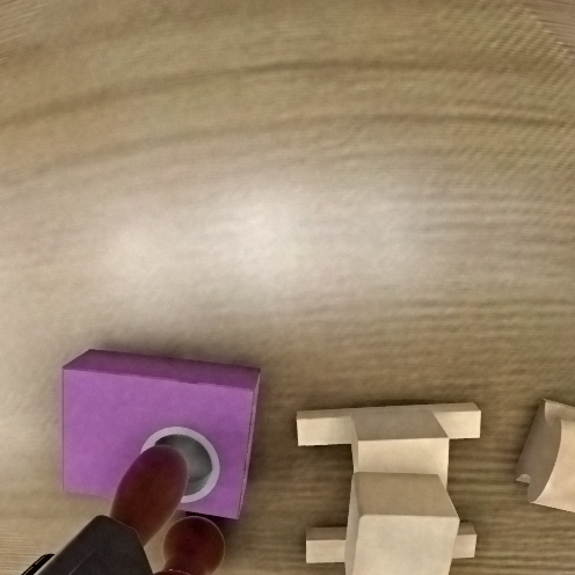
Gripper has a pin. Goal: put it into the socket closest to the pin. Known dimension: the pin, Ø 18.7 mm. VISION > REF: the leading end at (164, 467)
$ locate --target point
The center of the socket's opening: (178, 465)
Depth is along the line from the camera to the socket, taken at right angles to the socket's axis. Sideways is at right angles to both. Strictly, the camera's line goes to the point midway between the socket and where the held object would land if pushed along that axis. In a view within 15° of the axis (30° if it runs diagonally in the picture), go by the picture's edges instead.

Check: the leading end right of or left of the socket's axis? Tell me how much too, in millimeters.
4.0 mm left
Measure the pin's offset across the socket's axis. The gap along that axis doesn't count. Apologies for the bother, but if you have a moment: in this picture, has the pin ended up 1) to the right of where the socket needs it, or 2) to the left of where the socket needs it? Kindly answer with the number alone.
2
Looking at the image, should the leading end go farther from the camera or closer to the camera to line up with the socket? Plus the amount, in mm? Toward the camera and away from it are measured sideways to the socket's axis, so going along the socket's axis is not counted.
1.0 mm farther
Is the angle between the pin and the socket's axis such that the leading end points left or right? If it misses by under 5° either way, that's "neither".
neither
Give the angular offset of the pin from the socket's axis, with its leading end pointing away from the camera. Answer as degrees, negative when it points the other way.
0
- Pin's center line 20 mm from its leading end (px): (149, 494)
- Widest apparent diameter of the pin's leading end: 52 px
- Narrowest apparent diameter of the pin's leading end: 46 px
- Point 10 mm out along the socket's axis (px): (172, 477)
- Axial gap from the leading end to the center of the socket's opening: 8.6 mm
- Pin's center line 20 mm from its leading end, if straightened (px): (149, 494)
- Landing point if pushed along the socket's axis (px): (169, 457)
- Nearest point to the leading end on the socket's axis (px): (173, 475)
